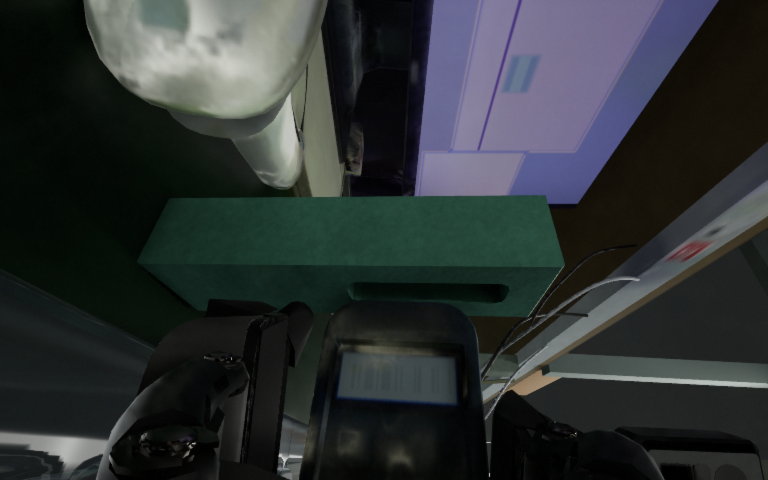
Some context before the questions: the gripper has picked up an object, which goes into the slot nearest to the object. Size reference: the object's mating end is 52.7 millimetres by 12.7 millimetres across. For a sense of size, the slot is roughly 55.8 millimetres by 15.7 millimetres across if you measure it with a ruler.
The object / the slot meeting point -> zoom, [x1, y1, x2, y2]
[200, 100, 580, 480]
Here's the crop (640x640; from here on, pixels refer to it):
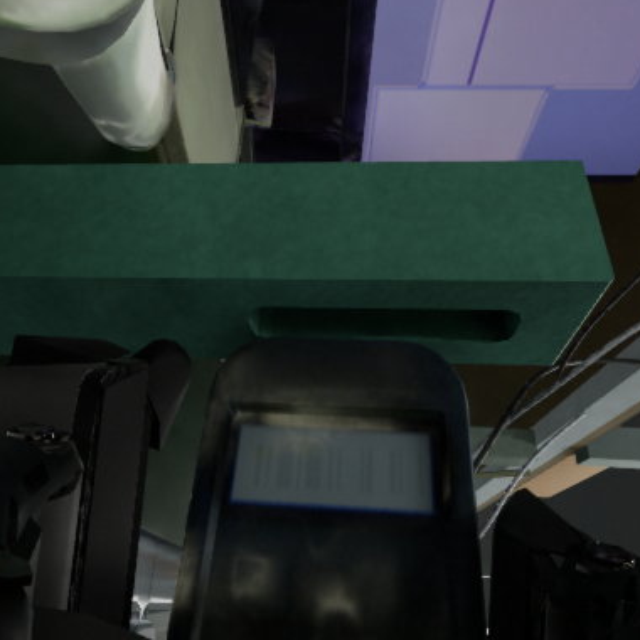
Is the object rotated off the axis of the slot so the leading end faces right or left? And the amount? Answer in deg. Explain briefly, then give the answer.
Leading end at (338, 344)
50 mm back along its center line: (326, 610)
If it were straight, that would be at (332, 611)
The difference has a component of 6.3 px left
At about 5.77 px/mm, that's 6.3 / 5.77 = 1.1 mm
Its back end leans asin(1.1 / 50) = 1° that way, so its leading end points right
So: right, 1 degree
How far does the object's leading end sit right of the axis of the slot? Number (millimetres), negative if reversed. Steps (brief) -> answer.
Leading end at (338, 344), slot at (381, 325)
Gap along the axis ≈ 0.8 mm
Pushed straight in, it lands at (338, 341)
Its miss has a component of 42.5 px left
Scale that way ≈ 4.64 px/mm
Offset = 42.5 / 4.64 = 9.2 mm
So: -9.2
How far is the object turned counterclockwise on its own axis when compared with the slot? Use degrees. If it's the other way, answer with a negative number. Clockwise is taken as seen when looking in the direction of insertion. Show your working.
Across its leading end, its midline runs from (252, 342) to (428, 347)
Matched to the slot, that would run from (251, 341) to (428, 348)
So it's rolled about 1° counterclockwise
So: +1
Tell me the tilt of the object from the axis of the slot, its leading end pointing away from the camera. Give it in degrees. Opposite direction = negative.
+1
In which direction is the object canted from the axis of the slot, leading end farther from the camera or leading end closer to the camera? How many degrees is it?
farther, 1 degree
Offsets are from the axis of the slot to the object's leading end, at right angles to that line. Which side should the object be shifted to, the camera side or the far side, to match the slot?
The camera side, 8.4 mm.
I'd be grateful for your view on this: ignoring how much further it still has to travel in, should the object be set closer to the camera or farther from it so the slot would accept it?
closer
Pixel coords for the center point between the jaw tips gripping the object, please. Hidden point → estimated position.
(326, 517)
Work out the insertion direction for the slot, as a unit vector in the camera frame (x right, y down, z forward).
[0.05, -0.83, 0.56]
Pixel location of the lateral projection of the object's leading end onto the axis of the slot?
(381, 329)
